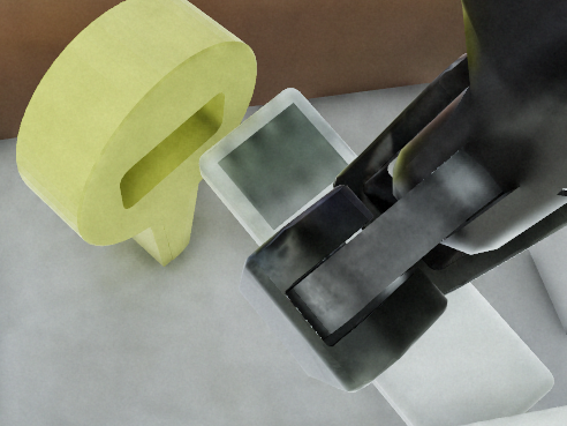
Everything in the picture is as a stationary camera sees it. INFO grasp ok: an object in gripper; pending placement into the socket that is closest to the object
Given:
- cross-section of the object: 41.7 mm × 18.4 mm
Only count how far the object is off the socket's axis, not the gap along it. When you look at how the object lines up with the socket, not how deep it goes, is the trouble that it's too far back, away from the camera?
Yes
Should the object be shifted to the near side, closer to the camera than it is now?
Yes
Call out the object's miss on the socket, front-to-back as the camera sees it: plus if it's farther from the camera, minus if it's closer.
+13.8 mm
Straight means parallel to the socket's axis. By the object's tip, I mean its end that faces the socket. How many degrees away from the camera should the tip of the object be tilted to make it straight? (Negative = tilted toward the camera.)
6°
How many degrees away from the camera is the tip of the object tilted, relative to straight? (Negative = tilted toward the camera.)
-6°
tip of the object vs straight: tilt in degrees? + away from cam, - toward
-6°
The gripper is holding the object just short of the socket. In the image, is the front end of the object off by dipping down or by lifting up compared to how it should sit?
up
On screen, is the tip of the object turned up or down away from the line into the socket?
up
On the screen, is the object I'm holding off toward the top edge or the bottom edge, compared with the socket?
top
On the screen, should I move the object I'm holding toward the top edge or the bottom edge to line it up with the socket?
bottom
